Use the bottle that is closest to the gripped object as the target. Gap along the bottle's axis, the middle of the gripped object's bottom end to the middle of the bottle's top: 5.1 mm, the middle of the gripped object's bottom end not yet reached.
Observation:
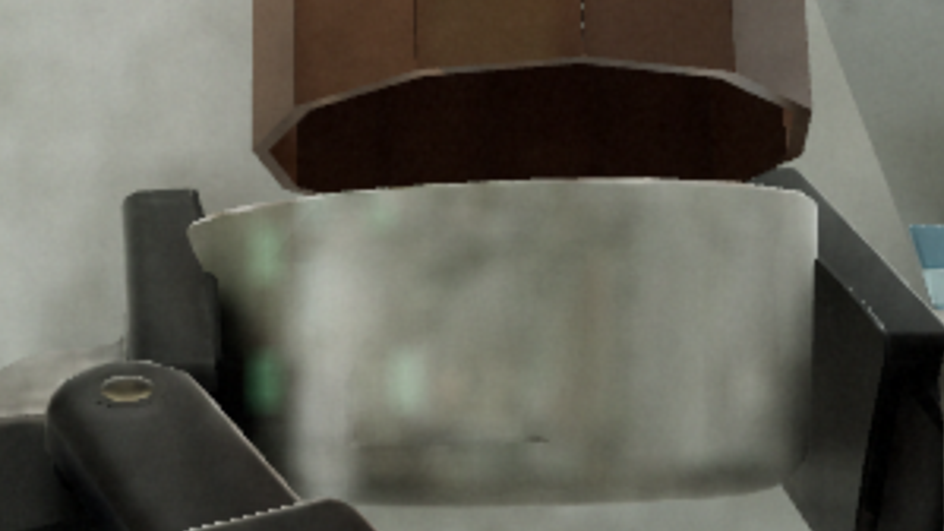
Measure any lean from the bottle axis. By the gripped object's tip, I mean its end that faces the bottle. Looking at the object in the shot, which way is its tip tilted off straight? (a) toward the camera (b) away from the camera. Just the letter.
a
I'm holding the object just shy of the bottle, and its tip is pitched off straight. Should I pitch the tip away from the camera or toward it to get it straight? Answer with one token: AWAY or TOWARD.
AWAY
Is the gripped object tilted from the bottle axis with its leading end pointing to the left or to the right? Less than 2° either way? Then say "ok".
ok
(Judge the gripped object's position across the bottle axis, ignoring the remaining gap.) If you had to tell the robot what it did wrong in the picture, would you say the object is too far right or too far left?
I'd say it's too far left.
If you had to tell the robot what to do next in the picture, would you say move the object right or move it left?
I'd say move it right.
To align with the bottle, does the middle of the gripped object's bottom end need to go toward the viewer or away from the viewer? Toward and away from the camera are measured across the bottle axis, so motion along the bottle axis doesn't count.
Toward
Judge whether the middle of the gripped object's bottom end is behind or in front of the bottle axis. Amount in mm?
Behind, 2.6 mm
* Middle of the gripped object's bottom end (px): [492, 219]
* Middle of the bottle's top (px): [524, 154]
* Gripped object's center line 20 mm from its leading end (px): [500, 446]
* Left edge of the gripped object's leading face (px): [190, 232]
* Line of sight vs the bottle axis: 73.6°
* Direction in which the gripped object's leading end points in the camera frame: [-0.02, -1.00, 0.06]
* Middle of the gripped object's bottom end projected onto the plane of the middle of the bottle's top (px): [490, 164]
